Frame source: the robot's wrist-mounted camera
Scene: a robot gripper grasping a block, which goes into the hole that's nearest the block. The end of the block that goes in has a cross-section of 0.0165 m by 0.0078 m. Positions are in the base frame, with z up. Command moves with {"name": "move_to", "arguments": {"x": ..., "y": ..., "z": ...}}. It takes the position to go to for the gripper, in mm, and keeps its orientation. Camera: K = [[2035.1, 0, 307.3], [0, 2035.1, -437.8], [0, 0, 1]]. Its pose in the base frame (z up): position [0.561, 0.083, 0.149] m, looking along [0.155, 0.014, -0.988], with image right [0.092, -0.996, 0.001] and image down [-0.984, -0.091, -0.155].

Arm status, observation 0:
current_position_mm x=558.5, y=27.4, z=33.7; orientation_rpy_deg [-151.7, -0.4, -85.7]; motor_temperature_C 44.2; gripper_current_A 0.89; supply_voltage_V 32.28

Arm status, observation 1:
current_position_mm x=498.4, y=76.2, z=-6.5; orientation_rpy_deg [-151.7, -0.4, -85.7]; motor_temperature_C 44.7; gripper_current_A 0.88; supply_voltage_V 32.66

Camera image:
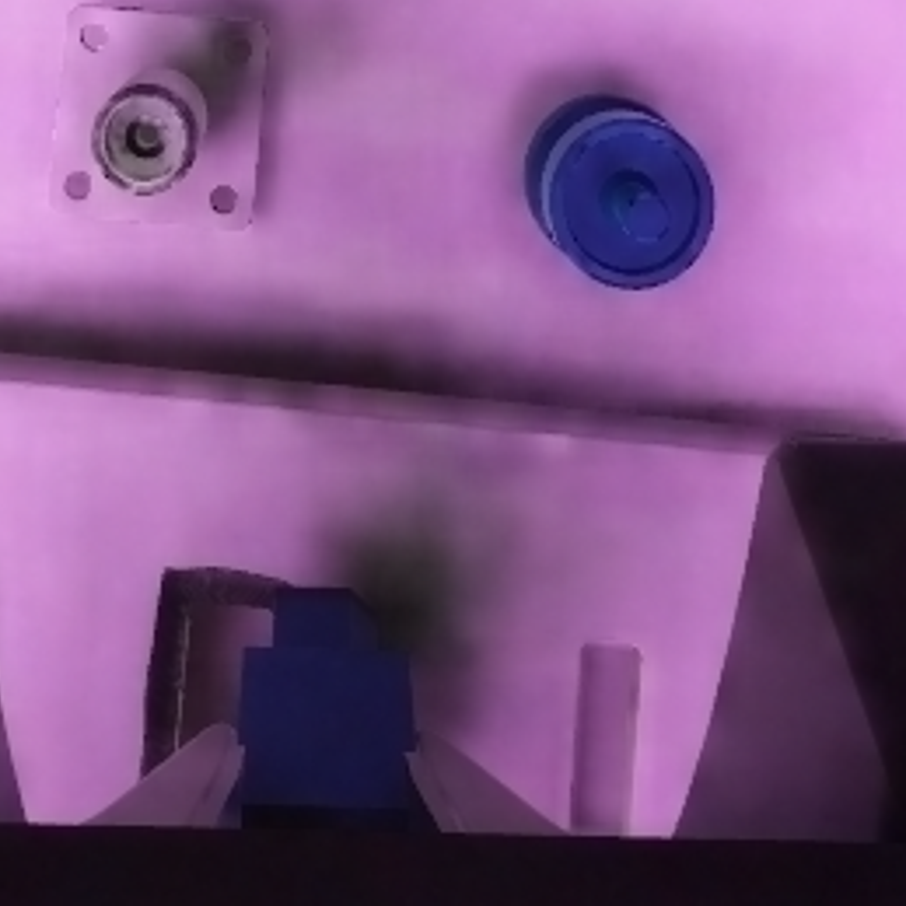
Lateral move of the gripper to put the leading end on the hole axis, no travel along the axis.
{"name": "move_to", "arguments": {"x": 493.4, "y": 82.4, "z": -6.5}}
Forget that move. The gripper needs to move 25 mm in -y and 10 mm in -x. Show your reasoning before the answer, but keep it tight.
Now at x=498.4, y=76.2, z=-6.5
Move by x=-10.0, y=-25.0, z=0.0
x: 498.4 - 10.0 = 488.4
y: 76.2 - 25.0 = 51.2
z: -6.5 + 0.0 = -6.5
Answer: {"name": "move_to", "arguments": {"x": 488.4, "y": 51.2, "z": -6.5}}
